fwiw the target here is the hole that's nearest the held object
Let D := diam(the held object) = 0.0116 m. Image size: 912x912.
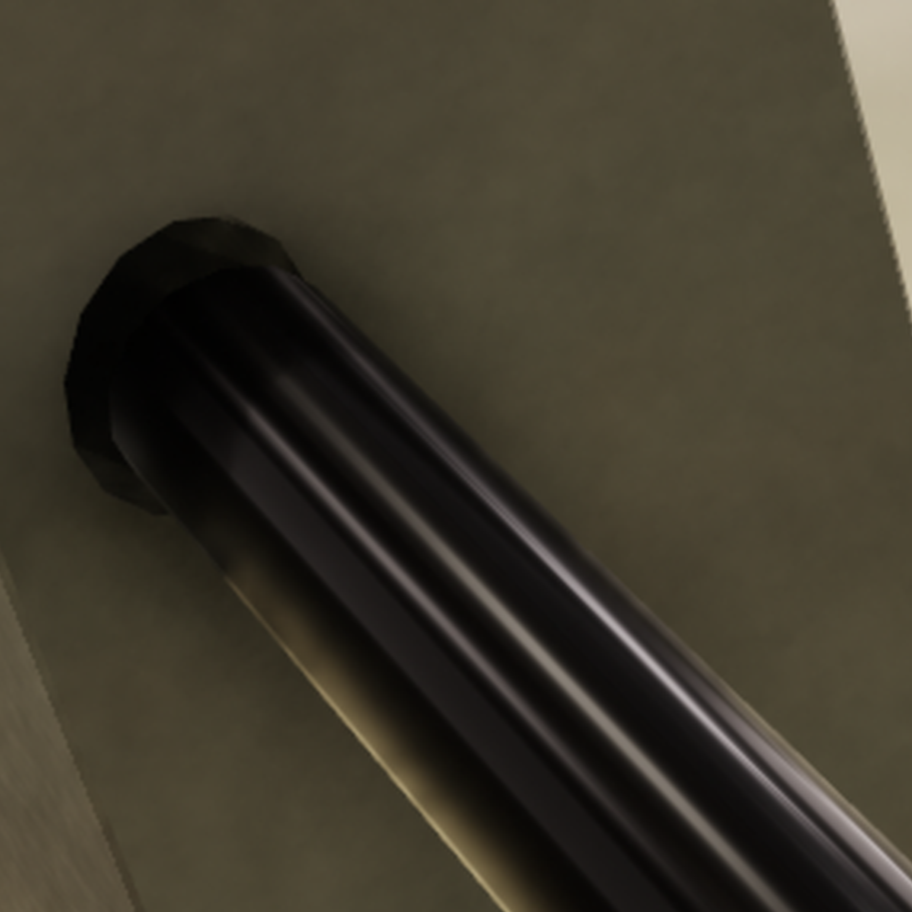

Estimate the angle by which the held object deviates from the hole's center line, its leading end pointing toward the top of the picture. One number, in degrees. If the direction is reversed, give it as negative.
15

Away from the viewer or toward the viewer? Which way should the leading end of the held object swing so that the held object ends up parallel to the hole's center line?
toward

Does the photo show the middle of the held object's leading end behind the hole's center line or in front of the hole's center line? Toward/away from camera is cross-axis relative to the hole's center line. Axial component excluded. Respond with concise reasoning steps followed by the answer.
Leading end at (227, 382), hole at (193, 366)
Gap along the axis ≈ 1.8 mm
Pushed straight in, it lands at (203, 372)
Its miss has a component of 12.2 px away from the viewer
Scale that way ≈ 17.27 px/mm
Offset = 12.2 / 17.27 = 0.7 mm
Answer: behind
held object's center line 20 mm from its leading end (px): (437, 607)
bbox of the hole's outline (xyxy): [66, 217, 314, 513]
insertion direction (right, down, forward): [-0.51, -0.23, 0.83]
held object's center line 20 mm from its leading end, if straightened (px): (527, 506)
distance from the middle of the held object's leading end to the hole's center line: 0.7 mm
